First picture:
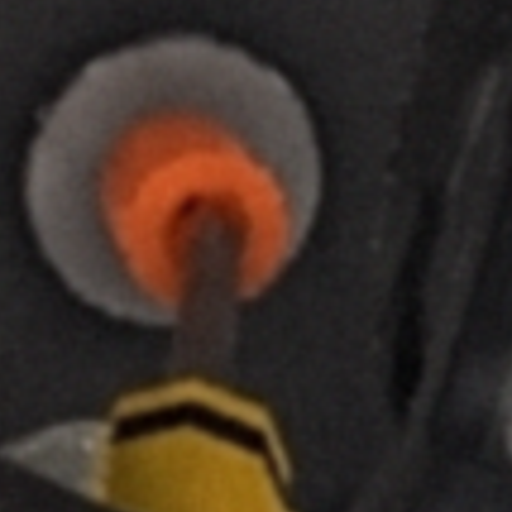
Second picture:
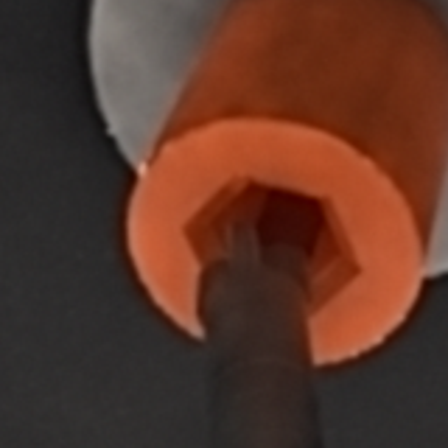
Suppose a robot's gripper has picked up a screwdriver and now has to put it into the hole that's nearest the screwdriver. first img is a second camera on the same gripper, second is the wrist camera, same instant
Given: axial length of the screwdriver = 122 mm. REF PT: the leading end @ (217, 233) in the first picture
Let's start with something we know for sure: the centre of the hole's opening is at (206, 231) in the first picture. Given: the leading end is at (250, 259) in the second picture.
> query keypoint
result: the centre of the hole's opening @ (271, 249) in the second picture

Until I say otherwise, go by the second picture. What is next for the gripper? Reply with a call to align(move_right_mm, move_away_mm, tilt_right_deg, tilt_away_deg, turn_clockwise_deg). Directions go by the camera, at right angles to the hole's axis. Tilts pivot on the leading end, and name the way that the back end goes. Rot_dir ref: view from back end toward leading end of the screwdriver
align(1.4, -0.5, -11, 14, 0)
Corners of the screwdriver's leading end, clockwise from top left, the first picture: (206, 206), (247, 224), (227, 260), (186, 241)
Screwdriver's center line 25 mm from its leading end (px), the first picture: (208, 308)
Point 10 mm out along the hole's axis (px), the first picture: (217, 248)
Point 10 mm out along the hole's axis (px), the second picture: (247, 314)
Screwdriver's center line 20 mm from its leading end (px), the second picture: (259, 368)
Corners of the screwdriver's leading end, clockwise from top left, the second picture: (236, 209), (307, 246), (265, 309), (194, 273)
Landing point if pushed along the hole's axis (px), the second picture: (255, 247)
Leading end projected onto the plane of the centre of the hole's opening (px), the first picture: (215, 230)
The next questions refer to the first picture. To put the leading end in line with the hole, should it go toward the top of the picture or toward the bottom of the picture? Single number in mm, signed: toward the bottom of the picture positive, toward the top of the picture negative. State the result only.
0
